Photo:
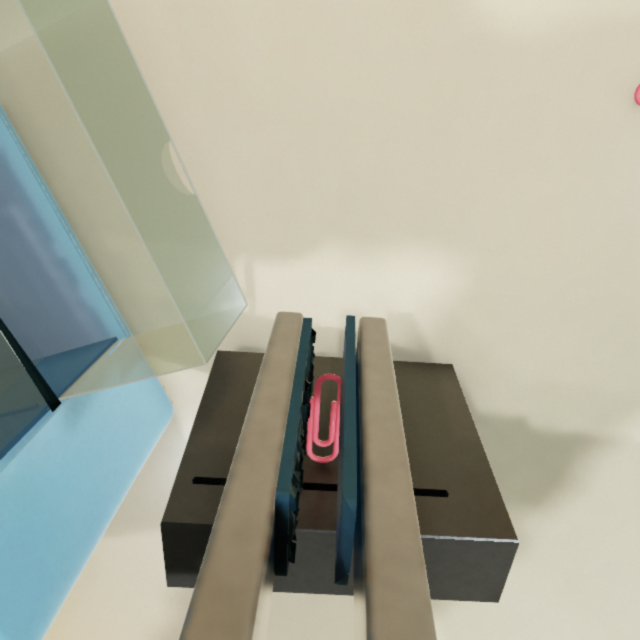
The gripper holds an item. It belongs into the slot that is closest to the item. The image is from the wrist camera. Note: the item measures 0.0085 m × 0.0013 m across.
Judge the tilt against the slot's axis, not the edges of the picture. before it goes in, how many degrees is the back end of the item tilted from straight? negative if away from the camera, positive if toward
+4°

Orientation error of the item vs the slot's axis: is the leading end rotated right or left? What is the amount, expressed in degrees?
Right, 1°

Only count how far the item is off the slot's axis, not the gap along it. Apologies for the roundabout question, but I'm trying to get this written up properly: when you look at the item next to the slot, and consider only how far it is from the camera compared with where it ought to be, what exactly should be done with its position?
Move it closer to the camera

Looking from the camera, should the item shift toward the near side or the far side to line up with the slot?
Near side
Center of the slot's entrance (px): [321, 486]
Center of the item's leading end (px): [321, 462]
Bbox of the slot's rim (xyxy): [301, 482, 340, 491]
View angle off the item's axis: 43°
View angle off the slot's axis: 45°
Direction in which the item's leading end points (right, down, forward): [-0.04, 0.84, 0.54]
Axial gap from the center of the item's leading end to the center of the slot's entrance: 1 mm
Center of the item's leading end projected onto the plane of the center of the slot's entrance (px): [321, 464]
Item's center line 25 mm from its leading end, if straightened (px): [328, 384]
